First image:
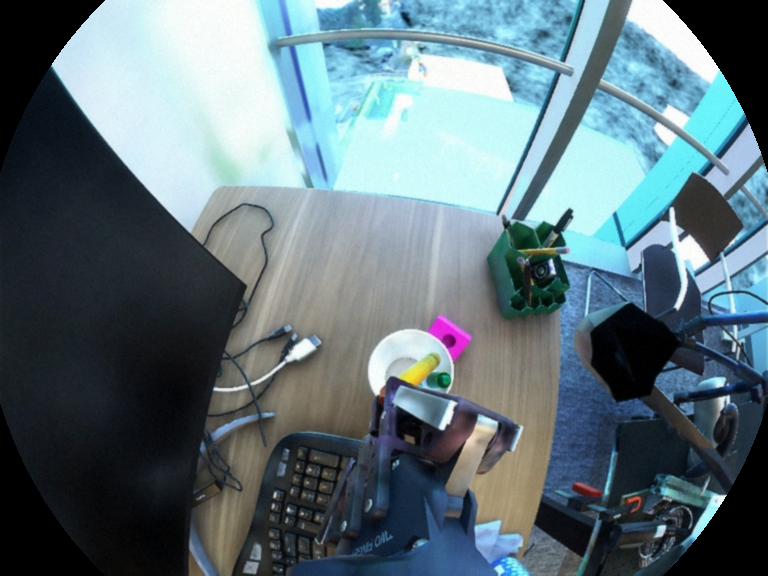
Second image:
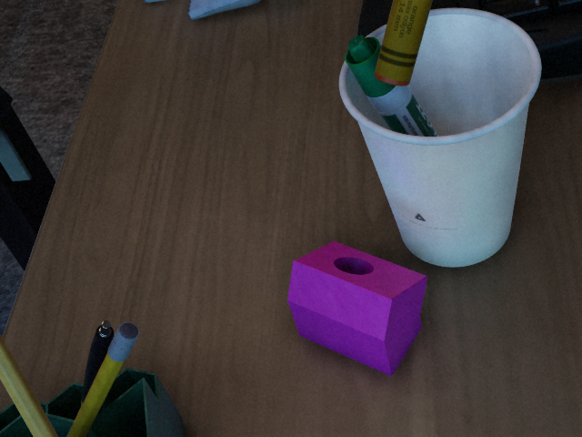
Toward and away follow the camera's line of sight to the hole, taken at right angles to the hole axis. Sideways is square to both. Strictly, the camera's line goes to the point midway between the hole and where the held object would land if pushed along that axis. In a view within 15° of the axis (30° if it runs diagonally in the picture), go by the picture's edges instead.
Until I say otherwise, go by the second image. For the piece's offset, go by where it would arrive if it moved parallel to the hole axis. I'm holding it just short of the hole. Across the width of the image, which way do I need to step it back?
To the left.

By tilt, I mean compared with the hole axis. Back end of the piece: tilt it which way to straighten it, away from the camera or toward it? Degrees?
Away from the camera, 3°

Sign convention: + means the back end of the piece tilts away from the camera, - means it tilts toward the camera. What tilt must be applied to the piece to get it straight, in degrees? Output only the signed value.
+3

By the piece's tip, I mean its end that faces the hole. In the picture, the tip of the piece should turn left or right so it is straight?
right

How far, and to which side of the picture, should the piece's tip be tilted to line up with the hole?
5° to the right

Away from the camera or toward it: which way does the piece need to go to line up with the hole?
away

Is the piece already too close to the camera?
Yes

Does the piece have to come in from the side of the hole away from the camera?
No
